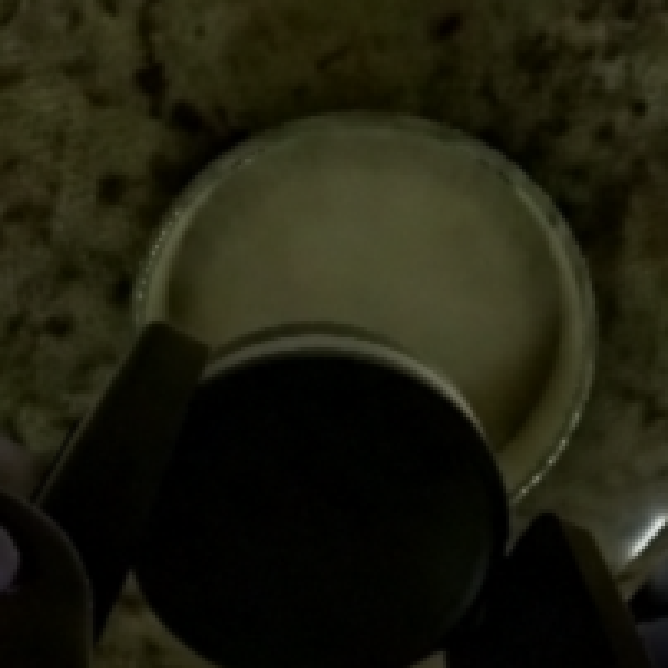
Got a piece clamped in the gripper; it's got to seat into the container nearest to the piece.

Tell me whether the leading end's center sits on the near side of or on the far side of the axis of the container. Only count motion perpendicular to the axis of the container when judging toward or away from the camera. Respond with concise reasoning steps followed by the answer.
Leading end at (313, 486), container at (361, 356)
Gap along the axis ≈ 34.3 mm
Pushed straight in, it lands at (328, 376)
Its miss has a component of 22.9 px to the far side
Scale that way ≈ 6.04 px/mm
Offset = 22.9 / 6.04 = 3.8 mm
=> far side
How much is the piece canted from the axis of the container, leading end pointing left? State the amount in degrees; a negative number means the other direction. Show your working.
Leading end at (313, 486)
10 mm back along its center line: (317, 531)
If it were straight, that would be at (307, 533)
The difference has a component of 9.3 px right
At about 9.53 px/mm, that's 9.3 / 9.53 = 1.0 mm
Its rear end leans asin(1.0 / 10) = 6° that way, so its leading end points left
=> 6
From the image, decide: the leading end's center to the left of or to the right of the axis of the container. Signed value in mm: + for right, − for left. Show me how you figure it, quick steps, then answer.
Leading end at (313, 486), container at (361, 356)
Gap along the axis ≈ 34.3 mm
Pushed straight in, it lands at (328, 376)
Its miss has a component of 31.7 px left
Scale that way ≈ 6.47 px/mm
Offset = 31.7 / 6.47 = 4.9 mm
=> -4.9
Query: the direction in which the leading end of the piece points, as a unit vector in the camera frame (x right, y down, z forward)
[-0.12, -0.32, 0.94]
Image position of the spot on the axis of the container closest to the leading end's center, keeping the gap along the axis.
(358, 461)
